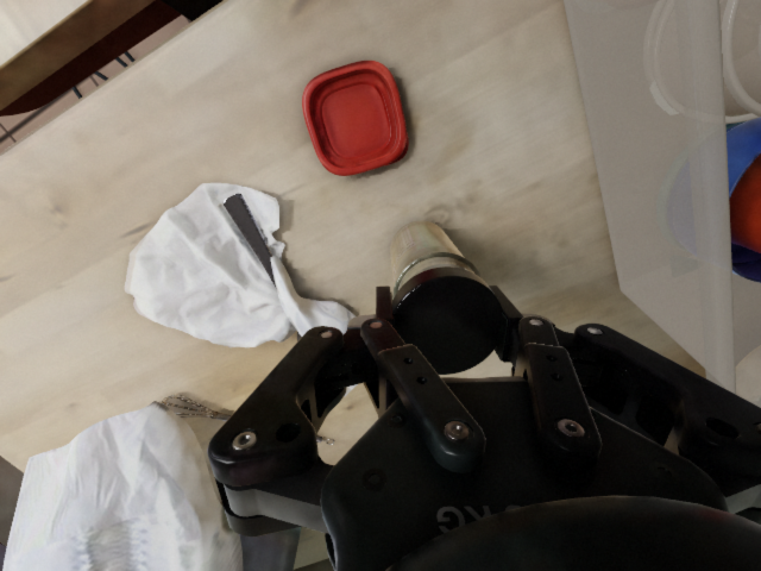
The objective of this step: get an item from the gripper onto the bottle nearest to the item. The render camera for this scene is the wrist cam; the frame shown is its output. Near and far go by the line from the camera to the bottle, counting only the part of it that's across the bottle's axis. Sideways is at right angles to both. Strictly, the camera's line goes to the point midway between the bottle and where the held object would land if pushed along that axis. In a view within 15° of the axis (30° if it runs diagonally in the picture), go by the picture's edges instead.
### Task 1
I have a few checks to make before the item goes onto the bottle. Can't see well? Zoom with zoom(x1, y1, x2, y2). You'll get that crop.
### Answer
zoom(340, 220, 540, 420)
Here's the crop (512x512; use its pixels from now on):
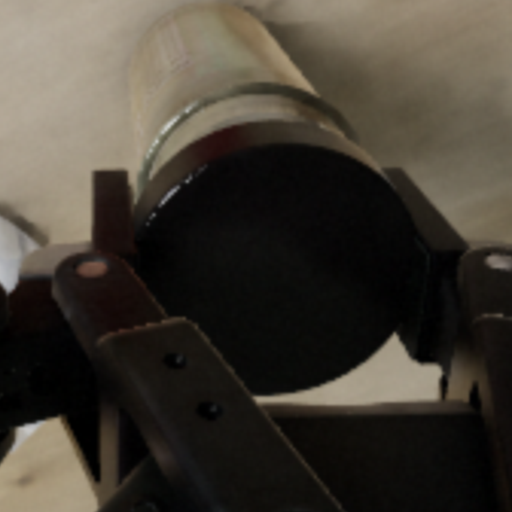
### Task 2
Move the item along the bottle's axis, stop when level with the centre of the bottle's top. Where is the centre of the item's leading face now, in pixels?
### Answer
[244, 199]
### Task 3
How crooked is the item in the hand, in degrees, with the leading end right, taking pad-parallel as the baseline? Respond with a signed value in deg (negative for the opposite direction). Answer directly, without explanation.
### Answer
0
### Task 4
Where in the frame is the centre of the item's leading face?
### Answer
[262, 247]
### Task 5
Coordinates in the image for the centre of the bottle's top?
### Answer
[260, 214]
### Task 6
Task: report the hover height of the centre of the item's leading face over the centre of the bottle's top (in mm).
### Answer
20.4 mm
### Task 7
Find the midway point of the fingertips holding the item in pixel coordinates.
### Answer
[242, 207]
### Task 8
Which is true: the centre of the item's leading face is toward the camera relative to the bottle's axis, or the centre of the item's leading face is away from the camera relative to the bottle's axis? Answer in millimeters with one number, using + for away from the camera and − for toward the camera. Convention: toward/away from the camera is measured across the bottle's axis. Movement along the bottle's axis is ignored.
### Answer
-4.6
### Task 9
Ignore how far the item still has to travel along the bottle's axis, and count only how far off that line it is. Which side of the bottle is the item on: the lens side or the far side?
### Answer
the lens side
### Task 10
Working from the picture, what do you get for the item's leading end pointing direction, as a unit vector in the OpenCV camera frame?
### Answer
[-0.01, -0.40, 0.92]
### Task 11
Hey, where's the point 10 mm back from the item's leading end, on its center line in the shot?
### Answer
[273, 276]
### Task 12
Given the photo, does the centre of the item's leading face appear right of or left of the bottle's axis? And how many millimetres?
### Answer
Left, 2.0 mm
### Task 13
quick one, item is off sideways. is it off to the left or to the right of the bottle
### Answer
to the left
